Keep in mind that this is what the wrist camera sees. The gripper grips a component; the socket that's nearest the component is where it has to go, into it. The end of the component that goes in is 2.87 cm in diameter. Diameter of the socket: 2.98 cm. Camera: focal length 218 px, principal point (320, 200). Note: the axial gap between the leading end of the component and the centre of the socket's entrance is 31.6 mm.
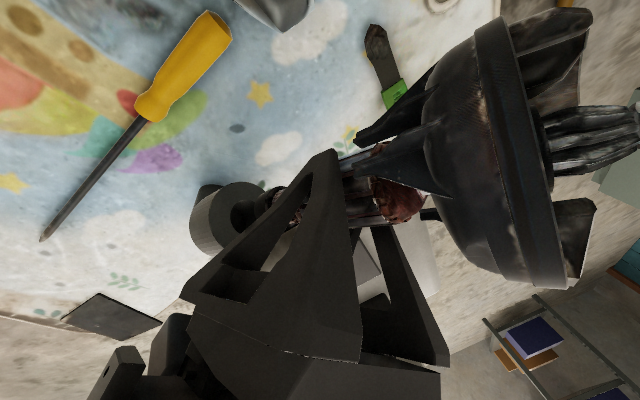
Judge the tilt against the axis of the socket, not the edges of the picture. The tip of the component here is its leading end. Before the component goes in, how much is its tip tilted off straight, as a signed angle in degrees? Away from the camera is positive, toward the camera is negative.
+3°
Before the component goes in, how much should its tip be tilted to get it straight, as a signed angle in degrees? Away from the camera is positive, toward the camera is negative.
-3°
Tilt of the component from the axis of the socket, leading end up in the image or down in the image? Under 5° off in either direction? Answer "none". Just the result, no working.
none
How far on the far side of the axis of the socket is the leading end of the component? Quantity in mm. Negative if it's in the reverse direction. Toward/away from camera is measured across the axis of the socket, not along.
-0.4
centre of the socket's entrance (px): (248, 217)
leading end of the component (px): (269, 210)
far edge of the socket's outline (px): (262, 212)
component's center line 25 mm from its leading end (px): (291, 205)
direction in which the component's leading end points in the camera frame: [-0.70, 0.16, 0.69]
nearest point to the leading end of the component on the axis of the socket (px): (270, 210)
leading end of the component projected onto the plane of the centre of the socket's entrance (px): (247, 217)
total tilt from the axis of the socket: 4°
